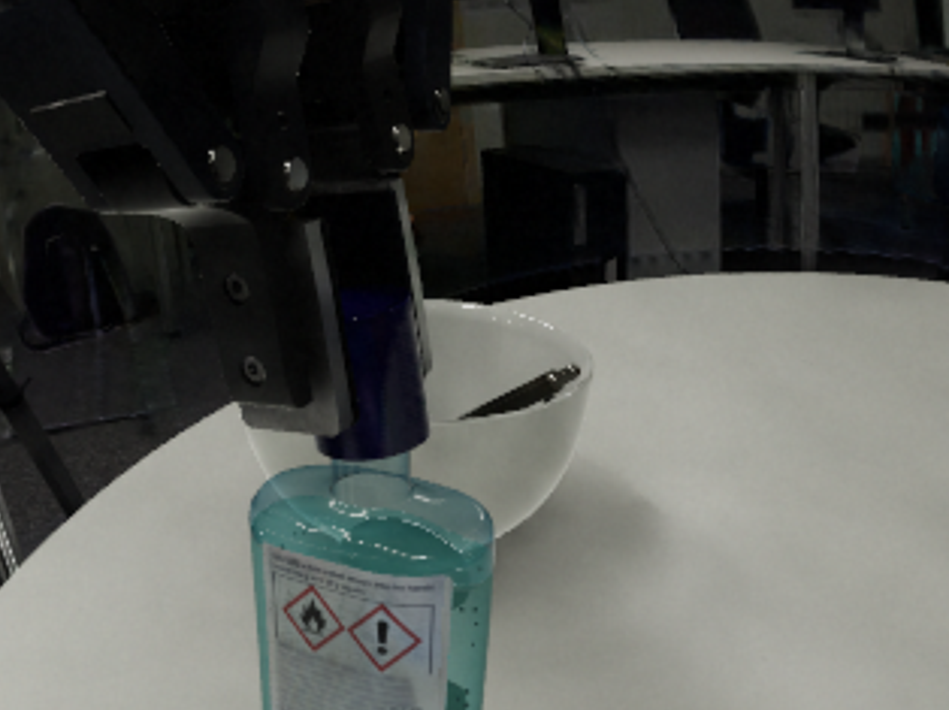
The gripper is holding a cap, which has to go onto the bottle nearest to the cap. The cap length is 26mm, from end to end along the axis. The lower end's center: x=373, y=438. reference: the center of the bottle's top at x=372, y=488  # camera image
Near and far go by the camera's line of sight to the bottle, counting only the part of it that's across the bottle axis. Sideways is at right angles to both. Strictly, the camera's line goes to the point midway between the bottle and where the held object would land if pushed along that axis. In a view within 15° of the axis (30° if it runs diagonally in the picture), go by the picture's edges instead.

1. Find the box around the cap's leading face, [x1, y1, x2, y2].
[316, 415, 431, 462]
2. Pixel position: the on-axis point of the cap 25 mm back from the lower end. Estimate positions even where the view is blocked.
x=349, y=308
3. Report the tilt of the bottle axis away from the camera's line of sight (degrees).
65°
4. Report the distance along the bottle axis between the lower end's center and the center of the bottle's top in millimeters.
9 mm
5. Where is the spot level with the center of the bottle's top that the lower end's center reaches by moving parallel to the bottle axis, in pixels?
x=375, y=484
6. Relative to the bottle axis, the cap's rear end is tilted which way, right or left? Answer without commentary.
left
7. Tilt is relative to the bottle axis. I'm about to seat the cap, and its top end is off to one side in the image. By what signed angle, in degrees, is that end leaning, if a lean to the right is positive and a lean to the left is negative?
-7°
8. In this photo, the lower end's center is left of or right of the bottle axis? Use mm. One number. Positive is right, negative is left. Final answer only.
1
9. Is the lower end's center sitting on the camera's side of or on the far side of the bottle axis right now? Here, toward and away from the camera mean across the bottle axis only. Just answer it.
far side
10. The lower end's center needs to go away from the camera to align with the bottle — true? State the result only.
no
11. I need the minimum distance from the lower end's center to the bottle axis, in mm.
2 mm
